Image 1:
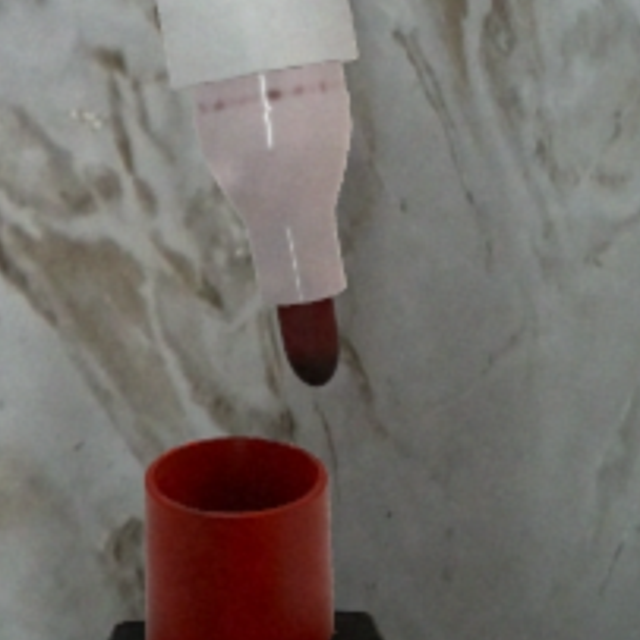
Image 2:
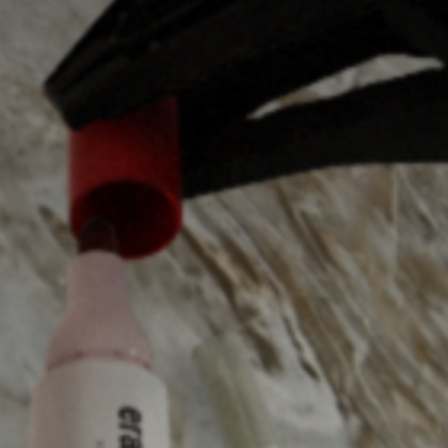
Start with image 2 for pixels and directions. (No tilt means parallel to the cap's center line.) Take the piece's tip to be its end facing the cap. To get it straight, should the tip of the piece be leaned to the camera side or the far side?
Lean it 10° to the far side.

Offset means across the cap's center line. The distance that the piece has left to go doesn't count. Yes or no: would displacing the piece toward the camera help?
No

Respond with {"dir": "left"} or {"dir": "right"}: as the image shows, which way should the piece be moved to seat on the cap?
{"dir": "right"}

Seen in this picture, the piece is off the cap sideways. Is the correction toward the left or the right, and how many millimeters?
Toward the right, 4 mm
